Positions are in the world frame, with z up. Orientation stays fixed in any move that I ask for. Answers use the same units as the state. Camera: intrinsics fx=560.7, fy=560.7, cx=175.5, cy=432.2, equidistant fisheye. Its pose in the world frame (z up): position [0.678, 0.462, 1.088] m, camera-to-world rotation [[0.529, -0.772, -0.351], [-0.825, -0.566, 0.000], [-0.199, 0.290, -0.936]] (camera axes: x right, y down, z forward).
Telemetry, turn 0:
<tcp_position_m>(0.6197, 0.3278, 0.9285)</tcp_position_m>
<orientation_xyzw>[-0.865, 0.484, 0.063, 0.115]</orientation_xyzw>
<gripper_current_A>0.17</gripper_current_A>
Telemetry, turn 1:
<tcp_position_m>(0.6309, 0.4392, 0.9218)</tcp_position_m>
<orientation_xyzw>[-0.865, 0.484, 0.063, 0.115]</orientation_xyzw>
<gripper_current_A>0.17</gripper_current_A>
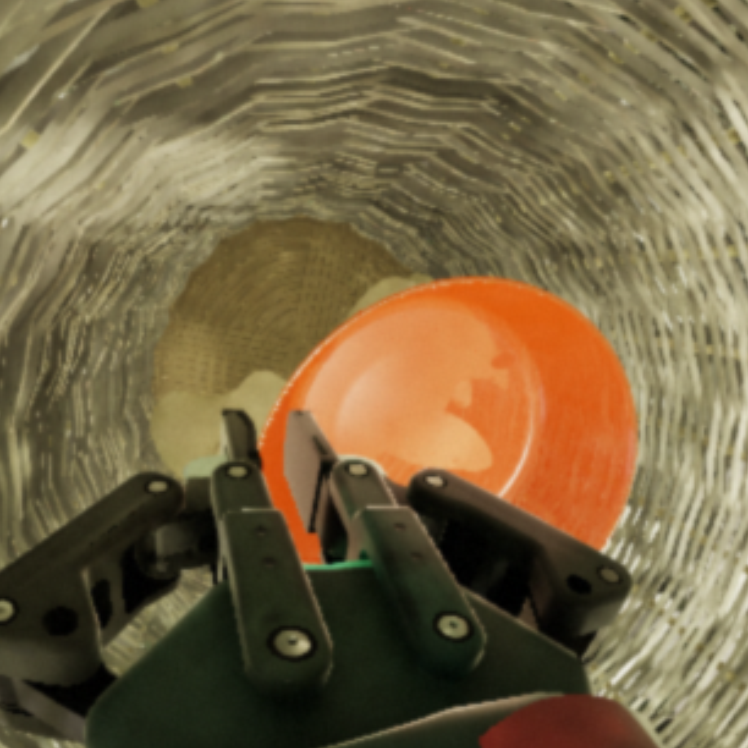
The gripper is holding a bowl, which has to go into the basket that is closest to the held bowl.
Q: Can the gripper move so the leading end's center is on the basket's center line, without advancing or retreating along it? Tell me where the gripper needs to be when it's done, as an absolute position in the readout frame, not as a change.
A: (0.6103, 0.4462, 0.9218)
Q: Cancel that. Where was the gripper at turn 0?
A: (0.6197, 0.3278, 0.9285)
